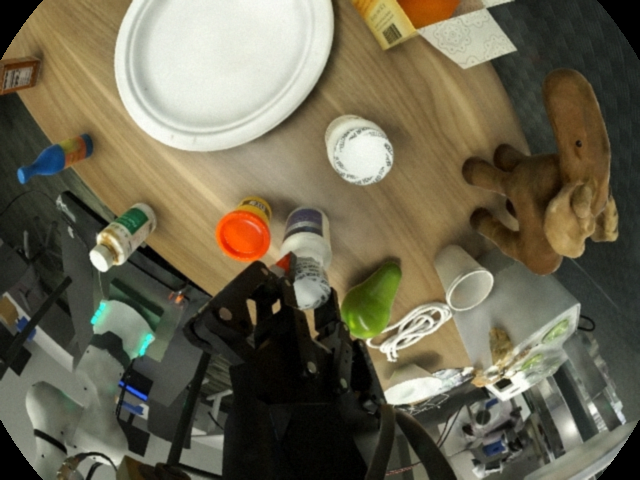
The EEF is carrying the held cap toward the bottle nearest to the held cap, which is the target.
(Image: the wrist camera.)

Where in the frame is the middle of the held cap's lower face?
(304, 278)
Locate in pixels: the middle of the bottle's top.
(304, 272)
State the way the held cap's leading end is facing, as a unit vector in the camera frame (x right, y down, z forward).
[-0.02, -0.51, 0.86]
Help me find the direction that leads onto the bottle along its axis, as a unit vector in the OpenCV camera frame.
[-0.01, -0.52, 0.85]
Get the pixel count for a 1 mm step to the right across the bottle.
1.2
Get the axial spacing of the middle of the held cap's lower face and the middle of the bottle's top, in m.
0.003
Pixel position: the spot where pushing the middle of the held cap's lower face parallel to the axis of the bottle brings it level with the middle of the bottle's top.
(304, 276)
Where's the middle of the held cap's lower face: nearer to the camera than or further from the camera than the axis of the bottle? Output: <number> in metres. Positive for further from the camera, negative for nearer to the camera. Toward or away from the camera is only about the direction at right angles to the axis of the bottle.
+0.005
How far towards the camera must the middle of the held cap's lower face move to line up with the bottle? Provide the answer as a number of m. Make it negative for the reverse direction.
+0.005
